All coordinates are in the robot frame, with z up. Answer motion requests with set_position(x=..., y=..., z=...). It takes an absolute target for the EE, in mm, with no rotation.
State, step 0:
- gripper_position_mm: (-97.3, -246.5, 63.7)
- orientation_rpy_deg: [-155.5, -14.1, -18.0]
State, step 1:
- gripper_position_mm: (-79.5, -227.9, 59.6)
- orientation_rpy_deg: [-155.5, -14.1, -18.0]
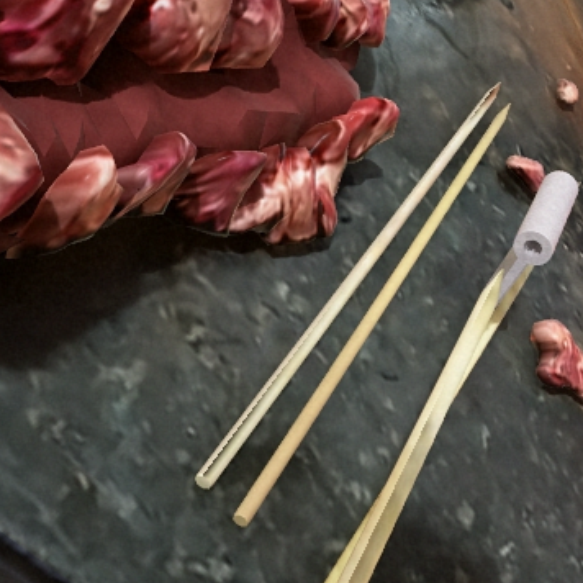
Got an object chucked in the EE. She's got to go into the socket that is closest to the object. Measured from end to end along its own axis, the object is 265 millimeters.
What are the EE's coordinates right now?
(-79.5, -227.9, 59.6)

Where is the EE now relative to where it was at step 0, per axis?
(17.8, 18.6, -4.1)
